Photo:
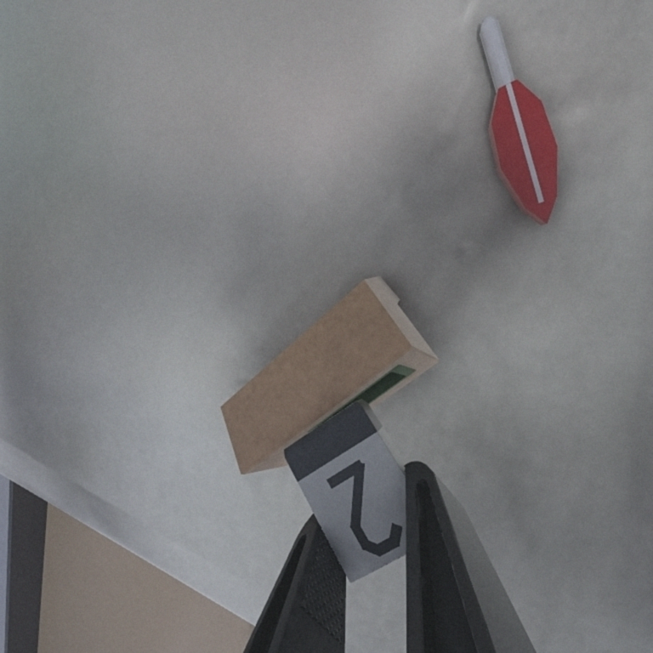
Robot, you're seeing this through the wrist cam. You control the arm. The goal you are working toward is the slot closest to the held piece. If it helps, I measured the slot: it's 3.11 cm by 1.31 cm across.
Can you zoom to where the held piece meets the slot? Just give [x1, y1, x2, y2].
[120, 270, 440, 590]
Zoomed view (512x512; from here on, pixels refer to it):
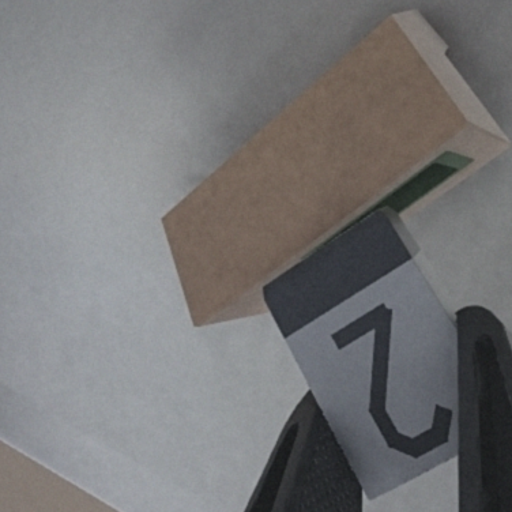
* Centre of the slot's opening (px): (387, 209)
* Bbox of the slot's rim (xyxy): [315, 162, 459, 250]
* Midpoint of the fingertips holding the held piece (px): (407, 367)
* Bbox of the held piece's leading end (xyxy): [258, 203, 390, 288]
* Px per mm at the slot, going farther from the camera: 1.4
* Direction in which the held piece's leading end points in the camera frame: [-0.52, -0.80, 0.29]
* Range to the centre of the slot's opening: 10.8 cm
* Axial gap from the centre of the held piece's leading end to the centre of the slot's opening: 4.6 mm
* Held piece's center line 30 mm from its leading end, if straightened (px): (414, 435)
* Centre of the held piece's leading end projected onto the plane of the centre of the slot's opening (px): (314, 222)
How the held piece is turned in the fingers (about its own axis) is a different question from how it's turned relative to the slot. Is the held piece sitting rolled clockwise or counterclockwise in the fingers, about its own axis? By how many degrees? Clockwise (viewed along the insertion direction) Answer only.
Clockwise, 7°
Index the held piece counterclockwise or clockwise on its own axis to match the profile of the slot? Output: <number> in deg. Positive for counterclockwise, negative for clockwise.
+8
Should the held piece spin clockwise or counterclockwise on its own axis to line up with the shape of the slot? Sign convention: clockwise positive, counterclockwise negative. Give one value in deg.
-8
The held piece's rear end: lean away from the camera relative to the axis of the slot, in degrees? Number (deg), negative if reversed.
+13
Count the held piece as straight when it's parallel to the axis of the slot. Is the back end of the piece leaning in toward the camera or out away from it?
away
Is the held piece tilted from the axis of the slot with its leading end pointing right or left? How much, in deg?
Left, 4°
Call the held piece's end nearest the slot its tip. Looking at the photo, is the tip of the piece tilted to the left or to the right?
To the left.
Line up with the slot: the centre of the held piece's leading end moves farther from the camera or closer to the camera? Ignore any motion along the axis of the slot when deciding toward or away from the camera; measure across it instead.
Farther
